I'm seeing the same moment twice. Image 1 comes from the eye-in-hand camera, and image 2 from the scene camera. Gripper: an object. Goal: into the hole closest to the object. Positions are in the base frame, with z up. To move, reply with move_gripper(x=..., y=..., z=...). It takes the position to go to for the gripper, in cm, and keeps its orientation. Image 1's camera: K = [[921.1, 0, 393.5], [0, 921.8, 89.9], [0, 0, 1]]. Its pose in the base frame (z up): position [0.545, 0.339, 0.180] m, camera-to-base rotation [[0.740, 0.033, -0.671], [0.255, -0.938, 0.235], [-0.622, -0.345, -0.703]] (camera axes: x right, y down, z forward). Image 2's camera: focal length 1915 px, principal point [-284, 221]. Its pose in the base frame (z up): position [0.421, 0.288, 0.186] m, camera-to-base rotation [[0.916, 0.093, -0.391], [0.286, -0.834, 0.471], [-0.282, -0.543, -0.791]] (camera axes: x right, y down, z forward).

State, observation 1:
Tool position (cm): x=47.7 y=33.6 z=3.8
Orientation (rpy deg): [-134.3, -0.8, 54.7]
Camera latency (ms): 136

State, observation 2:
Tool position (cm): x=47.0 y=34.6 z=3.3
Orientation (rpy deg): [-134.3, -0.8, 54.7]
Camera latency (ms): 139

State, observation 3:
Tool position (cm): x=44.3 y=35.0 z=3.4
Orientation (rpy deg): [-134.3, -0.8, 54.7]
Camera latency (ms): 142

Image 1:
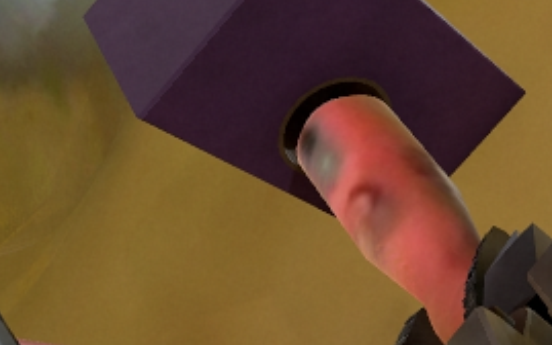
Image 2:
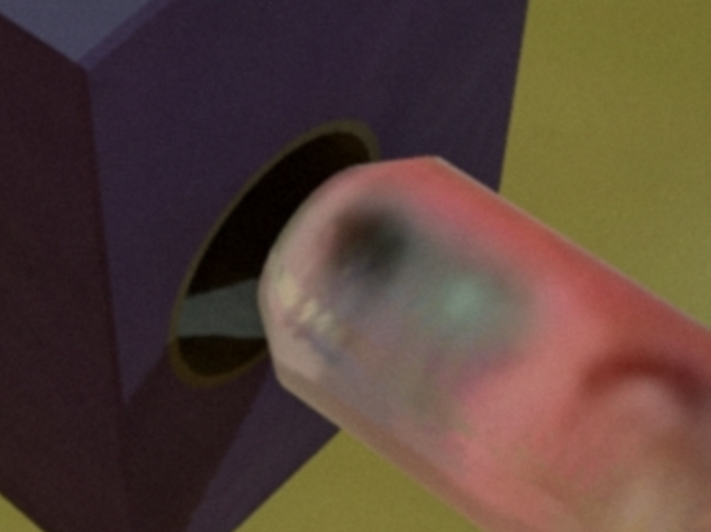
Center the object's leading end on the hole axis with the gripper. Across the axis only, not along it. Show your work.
Now at x=44.3 y=35.0 z=3.4
Move by x=-0.1 y=-0.1 z=-0.3
x: 44.3 - 0.1 = 44.2
y: 35.0 - 0.1 = 34.9
z: 3.4 - 0.3 = 3.1
Answer: move_gripper(x=44.2, y=34.9, z=3.1)
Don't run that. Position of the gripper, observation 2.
x=47.0 y=34.6 z=3.3
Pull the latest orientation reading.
[-134.3, -0.8, 54.7]
